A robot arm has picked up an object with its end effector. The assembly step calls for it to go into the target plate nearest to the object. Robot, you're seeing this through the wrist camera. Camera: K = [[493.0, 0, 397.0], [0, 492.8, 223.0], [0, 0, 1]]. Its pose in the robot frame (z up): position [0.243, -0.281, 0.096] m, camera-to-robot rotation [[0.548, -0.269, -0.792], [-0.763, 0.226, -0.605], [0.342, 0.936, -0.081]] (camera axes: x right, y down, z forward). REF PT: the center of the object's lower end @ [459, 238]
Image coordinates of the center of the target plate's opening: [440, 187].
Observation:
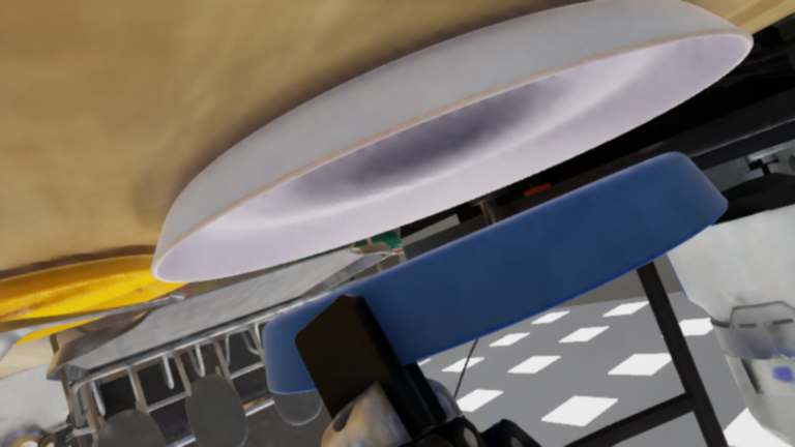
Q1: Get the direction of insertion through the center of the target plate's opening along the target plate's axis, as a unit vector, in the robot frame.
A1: [0.00, 0.00, -1.00]
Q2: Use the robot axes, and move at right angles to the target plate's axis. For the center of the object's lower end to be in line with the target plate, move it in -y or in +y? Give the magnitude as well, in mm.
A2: 10.4 mm -y
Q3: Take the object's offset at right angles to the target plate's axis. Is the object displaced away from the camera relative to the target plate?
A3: No
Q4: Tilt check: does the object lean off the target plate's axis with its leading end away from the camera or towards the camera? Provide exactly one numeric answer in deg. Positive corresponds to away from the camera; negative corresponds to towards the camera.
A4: -1
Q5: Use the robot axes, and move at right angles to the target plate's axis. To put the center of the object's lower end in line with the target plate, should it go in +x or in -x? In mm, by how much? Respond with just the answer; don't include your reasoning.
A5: 10.6 mm -x
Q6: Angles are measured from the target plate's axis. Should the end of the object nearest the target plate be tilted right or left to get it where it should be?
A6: right
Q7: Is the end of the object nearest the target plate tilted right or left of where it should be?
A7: left
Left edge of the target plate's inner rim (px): [205, 276]
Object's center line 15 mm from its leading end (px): [473, 271]
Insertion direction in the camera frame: [-0.34, -0.94, 0.08]
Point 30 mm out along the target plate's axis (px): [464, 249]
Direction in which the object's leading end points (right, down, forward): [-0.39, -0.92, 0.07]
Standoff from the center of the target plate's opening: 25.1 mm
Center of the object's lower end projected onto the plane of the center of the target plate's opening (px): [438, 183]
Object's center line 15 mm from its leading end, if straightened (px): [472, 272]
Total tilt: 3 degrees
